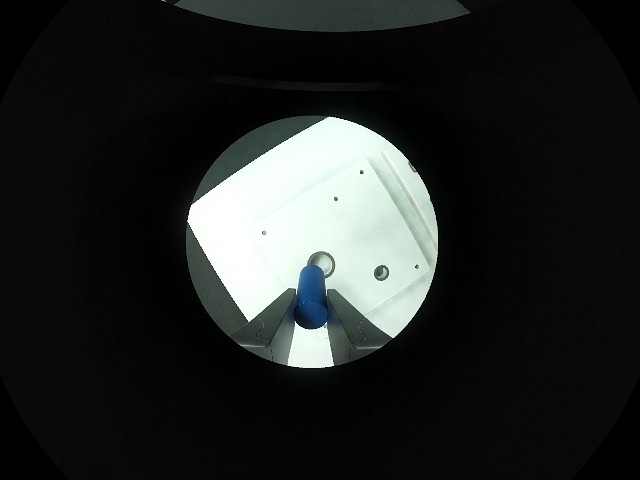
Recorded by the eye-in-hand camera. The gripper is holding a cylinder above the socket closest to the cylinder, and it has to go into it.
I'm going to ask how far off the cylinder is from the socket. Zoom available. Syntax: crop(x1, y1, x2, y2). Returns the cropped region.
crop(260, 230, 360, 330)
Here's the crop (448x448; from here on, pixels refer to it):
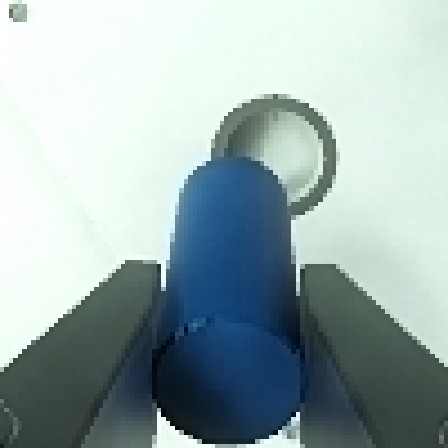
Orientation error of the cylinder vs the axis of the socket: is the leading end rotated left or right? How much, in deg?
0°
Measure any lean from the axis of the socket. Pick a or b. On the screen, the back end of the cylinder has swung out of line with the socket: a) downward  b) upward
a
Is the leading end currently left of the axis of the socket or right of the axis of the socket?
Left
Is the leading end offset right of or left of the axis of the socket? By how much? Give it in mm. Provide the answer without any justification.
Left, 7 mm
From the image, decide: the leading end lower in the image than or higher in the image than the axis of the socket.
Lower
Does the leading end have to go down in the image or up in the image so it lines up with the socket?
Up
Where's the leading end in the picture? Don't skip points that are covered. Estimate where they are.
[232, 206]
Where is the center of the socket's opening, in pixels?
[274, 158]
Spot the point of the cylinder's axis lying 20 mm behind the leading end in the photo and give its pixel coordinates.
[231, 265]
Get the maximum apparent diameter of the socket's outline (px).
99 px
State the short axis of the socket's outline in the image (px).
97 px
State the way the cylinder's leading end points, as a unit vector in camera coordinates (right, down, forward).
[-0.02, -0.23, 0.97]
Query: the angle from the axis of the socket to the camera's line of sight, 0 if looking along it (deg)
9°
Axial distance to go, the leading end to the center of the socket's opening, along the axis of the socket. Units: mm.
Hard to tell from nearly end-on: probably 19 to 39 mm. A look from the side would help.
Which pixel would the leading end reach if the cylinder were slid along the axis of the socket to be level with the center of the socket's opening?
[234, 172]
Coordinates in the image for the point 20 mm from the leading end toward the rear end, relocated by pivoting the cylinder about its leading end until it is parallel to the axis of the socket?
[231, 237]
